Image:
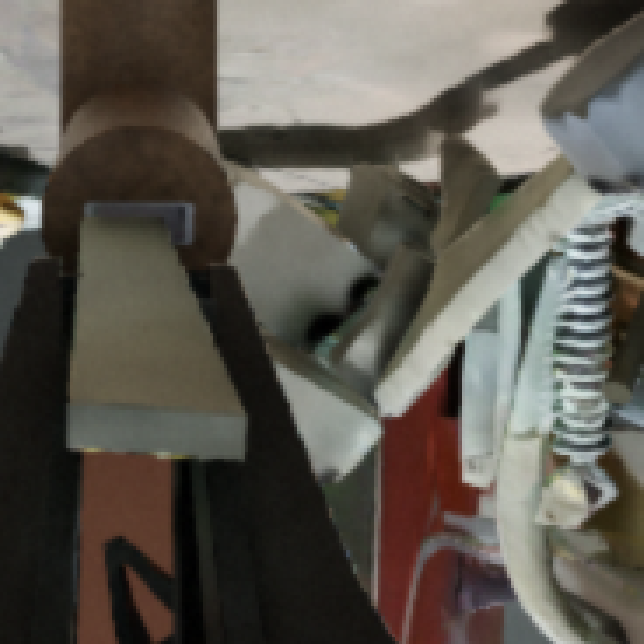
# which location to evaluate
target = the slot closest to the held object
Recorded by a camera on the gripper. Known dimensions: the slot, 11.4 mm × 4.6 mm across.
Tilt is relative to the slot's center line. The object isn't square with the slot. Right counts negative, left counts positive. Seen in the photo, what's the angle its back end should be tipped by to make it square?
3°

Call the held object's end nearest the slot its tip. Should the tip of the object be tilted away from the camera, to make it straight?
No

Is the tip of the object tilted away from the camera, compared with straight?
Yes

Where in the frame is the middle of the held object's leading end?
[122, 230]

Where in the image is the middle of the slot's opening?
[139, 223]

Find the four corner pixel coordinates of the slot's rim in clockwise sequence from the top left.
[91, 205], [186, 205], [186, 241], [91, 241]

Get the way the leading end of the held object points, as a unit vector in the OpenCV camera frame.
[-0.05, -0.29, 0.96]

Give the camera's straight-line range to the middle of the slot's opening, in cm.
11.9 cm

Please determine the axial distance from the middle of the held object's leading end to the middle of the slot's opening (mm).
2.3 mm

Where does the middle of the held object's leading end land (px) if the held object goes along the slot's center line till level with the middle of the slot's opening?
[122, 225]

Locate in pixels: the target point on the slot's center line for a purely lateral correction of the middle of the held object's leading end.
[139, 229]
